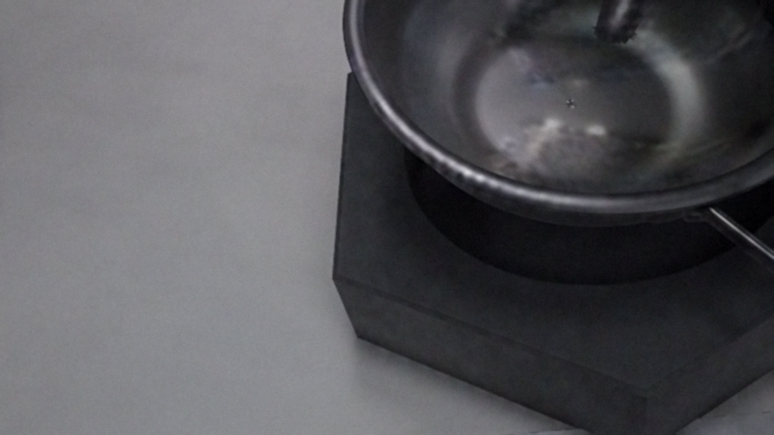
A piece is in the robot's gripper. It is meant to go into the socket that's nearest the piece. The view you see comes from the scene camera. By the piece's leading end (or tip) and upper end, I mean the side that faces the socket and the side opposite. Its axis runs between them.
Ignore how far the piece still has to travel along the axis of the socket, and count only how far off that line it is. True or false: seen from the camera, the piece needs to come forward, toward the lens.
True

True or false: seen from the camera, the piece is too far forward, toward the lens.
False

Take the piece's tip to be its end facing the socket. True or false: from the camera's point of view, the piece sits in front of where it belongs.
False

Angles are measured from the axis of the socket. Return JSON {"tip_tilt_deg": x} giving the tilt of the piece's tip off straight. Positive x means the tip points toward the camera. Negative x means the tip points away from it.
{"tip_tilt_deg": -6}

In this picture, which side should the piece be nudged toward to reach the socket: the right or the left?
It should be nudged toward the right.

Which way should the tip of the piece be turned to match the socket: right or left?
Right

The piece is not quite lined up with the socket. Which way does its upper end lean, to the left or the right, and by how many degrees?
To the right, 9°

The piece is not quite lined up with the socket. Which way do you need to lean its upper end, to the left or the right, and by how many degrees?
To the left, 9°
